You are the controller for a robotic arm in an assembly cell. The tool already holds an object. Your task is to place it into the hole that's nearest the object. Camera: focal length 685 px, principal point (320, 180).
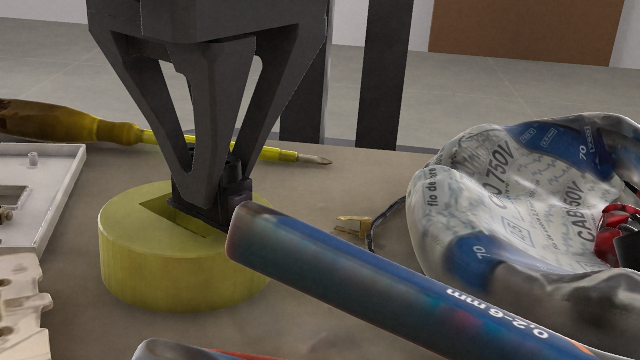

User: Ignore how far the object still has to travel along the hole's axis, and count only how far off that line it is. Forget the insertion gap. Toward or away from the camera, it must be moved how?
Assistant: Away from the camera
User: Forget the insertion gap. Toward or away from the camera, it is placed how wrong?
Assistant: Too much toward the camera
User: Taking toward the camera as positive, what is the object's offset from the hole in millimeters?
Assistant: 10.0 mm
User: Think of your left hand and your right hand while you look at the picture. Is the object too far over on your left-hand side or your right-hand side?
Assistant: It's too far over on the right-hand side.
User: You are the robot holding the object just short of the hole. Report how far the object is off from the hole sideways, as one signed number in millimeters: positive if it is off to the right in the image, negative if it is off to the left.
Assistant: +10.6 mm
